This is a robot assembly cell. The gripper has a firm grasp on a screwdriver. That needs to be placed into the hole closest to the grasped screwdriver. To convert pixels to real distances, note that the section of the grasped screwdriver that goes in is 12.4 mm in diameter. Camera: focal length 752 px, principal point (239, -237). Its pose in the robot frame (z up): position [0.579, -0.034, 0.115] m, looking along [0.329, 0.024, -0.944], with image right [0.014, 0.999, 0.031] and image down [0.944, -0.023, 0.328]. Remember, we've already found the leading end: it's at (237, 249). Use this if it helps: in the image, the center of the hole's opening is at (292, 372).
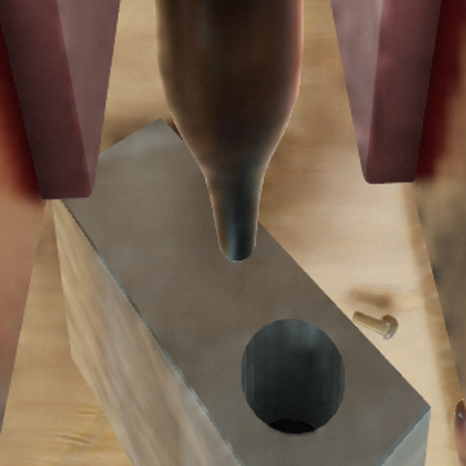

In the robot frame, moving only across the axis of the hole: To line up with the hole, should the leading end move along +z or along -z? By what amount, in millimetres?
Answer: +z, 2.8 mm

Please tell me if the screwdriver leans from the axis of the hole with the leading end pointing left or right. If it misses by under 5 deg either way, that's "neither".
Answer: neither

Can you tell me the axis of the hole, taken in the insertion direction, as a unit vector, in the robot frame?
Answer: [1.00, 0.00, 0.00]

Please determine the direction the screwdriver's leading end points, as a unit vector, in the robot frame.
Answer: [1.00, 0.01, -0.03]

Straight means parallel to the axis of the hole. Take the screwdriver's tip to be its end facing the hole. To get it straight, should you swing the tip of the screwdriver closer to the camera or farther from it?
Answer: closer

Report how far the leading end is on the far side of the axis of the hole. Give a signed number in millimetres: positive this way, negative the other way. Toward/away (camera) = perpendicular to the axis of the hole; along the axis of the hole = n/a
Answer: 2.4

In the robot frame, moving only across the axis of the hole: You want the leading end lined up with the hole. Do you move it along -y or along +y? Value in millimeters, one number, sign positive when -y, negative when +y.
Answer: -7.1

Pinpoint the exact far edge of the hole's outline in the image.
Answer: (290, 318)

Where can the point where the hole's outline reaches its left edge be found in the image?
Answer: (240, 371)

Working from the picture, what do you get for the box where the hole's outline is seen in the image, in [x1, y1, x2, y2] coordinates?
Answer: [240, 318, 345, 434]

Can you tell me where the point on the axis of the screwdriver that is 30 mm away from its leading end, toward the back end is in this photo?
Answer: (231, 68)

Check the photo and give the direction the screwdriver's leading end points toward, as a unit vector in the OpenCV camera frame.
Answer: [0.02, 0.93, 0.36]

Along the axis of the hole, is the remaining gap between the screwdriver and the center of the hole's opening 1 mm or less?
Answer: no

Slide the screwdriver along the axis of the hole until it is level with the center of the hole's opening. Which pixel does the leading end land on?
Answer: (239, 352)

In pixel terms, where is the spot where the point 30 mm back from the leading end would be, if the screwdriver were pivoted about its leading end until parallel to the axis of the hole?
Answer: (233, 61)

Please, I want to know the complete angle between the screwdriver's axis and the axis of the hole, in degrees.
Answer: 2 deg
